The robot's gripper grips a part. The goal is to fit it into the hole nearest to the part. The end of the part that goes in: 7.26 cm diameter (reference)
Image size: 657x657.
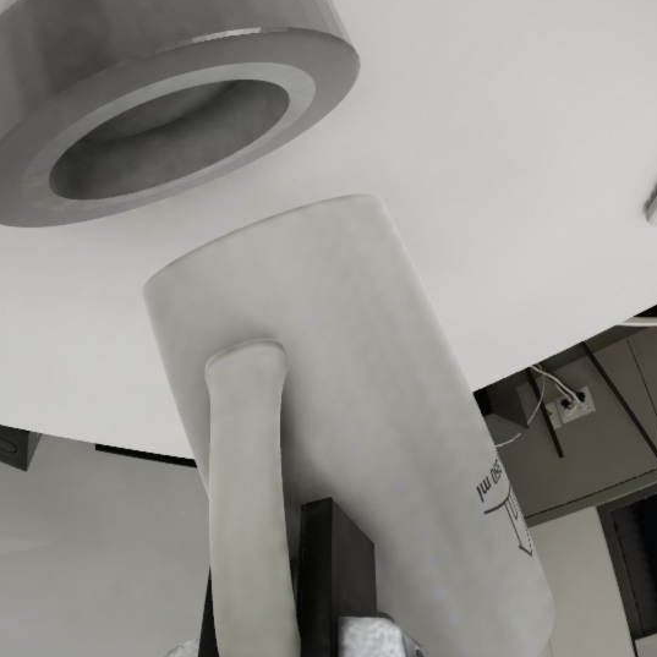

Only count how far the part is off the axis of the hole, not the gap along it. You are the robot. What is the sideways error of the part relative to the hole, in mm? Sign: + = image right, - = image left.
+13.7 mm
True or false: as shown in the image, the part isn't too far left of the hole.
True
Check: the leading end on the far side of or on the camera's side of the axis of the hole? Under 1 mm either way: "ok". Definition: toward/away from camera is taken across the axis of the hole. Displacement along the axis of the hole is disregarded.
camera's side
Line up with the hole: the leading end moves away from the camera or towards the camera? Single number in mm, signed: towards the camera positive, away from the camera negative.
-3.7
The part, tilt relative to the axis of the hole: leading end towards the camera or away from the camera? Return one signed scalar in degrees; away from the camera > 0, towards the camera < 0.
2.2
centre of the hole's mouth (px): (171, 145)
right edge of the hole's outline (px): (289, 102)
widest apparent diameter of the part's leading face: 258 px
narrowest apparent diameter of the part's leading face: 41 px
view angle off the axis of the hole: 71.3 degrees
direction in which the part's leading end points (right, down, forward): [-0.37, -0.93, 0.01]
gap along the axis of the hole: 37.1 mm
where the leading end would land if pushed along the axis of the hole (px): (214, 124)
